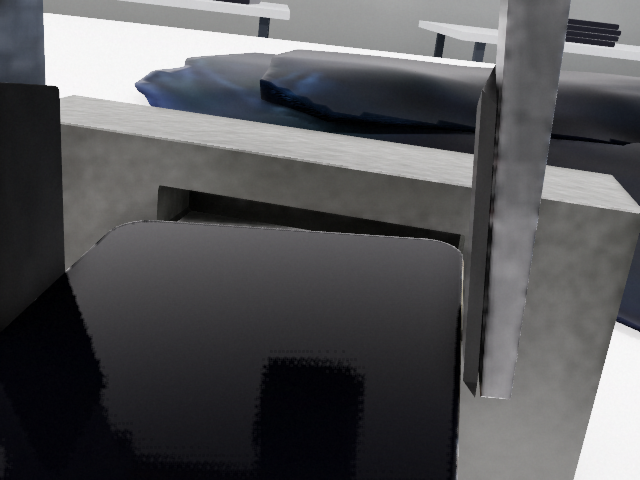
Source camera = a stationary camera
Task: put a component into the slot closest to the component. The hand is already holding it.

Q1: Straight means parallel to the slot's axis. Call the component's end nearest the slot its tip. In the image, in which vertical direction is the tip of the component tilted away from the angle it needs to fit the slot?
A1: Up

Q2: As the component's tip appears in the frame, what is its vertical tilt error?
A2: Tip tilted up

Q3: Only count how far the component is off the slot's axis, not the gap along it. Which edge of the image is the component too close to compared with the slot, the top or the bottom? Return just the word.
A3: top

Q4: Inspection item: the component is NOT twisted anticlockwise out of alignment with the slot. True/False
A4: False
